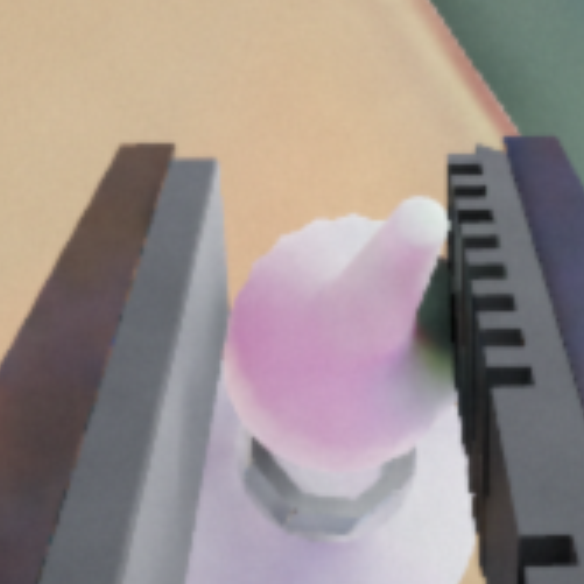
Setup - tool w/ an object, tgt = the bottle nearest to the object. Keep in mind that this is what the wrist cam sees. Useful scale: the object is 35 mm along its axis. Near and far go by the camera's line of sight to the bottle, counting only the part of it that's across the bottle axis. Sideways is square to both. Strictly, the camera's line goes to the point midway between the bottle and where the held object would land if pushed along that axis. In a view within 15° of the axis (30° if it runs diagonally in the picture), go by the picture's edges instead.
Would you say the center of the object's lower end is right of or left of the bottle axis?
Left
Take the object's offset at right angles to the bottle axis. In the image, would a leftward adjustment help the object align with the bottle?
No
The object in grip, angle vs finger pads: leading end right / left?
Left
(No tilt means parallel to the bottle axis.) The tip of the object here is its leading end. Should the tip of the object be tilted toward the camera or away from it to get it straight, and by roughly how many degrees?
Toward the camera, 7°
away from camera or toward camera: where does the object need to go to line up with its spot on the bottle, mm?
toward camera, 4.5 mm
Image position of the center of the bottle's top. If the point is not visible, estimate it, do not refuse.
(333, 435)
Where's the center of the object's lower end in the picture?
(334, 361)
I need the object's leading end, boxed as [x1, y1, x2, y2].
[221, 250, 447, 475]
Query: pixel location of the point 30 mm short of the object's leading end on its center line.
(397, 246)
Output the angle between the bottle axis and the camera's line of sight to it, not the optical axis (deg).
18 degrees
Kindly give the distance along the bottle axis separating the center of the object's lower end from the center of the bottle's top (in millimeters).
2.2 mm
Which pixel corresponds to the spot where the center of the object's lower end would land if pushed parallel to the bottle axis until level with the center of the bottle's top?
(330, 371)
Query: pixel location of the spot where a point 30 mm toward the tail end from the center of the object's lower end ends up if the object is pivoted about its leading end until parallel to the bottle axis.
(411, 181)
